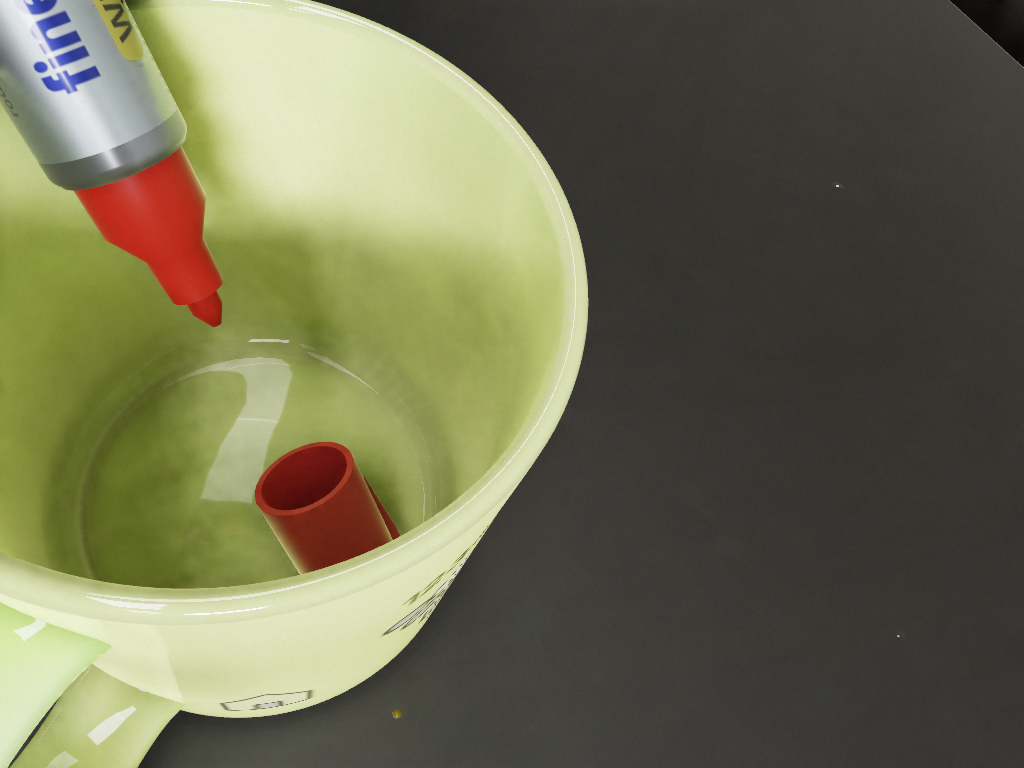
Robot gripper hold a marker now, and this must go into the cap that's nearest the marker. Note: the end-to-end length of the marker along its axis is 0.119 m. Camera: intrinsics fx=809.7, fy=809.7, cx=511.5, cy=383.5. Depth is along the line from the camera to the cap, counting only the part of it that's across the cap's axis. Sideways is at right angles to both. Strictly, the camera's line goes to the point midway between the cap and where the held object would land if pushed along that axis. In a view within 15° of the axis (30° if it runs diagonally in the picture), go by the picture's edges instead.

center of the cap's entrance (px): [303, 476]
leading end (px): [217, 325]
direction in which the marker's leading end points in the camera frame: [0.24, 0.76, 0.60]
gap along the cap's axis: 31.7 mm
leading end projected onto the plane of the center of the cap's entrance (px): [300, 477]
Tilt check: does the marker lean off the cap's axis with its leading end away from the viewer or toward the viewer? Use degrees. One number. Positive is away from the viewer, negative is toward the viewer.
+1
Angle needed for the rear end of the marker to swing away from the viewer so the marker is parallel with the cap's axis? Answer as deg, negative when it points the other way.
+1
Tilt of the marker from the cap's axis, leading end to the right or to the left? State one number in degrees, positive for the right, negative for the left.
+1
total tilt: 1°
